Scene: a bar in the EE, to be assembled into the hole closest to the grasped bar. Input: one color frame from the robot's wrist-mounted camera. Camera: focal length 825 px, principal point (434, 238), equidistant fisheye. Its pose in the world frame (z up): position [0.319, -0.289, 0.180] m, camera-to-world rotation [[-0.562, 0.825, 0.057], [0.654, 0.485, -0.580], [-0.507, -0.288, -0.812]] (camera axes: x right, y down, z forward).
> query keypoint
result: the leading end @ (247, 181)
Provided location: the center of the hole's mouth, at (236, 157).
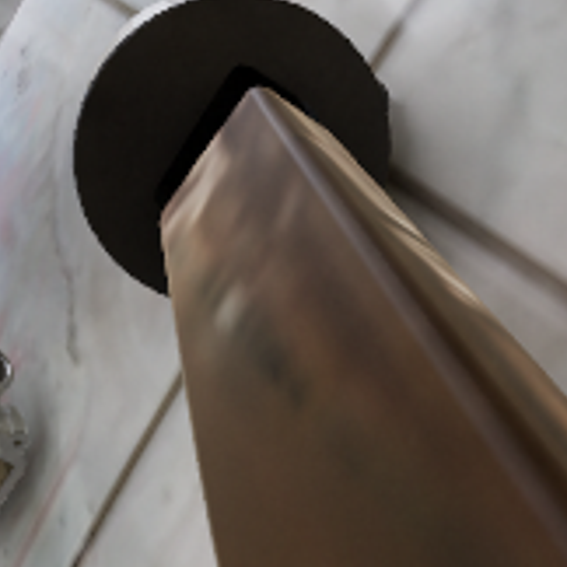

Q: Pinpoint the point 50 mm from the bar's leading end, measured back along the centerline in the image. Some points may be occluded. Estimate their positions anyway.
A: (291, 284)
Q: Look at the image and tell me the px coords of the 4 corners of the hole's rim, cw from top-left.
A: (238, 58), (324, 114), (235, 251), (148, 201)
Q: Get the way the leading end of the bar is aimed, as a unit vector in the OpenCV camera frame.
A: [-0.34, -0.37, 0.87]
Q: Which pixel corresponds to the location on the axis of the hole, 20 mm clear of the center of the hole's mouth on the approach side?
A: (249, 179)
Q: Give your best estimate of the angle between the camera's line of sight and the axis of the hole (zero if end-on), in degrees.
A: 15°
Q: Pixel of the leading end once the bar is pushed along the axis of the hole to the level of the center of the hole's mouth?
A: (238, 166)
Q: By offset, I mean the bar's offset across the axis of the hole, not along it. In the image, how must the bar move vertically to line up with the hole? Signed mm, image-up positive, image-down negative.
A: +2.2 mm
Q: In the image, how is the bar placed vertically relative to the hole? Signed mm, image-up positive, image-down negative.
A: -2.2 mm
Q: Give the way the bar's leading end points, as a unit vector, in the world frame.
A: [-0.06, -0.90, -0.43]
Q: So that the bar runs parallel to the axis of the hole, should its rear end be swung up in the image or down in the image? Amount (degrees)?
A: up, 4°
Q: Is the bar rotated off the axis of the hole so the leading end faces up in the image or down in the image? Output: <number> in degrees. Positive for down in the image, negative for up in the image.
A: -4
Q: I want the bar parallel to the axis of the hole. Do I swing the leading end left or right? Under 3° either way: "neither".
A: neither
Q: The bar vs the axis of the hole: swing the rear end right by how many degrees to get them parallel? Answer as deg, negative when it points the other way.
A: 1
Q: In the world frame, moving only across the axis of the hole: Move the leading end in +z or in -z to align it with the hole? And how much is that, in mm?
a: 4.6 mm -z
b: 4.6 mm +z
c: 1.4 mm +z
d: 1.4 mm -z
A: c
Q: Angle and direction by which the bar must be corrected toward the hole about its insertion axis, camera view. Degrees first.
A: 2° counterclockwise
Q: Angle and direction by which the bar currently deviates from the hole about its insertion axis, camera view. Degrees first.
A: 2° clockwise
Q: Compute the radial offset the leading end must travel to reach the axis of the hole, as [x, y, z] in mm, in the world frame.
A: [-1.6, -0.7, 1.4]
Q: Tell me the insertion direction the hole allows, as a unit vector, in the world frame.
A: [0.00, -0.89, -0.45]
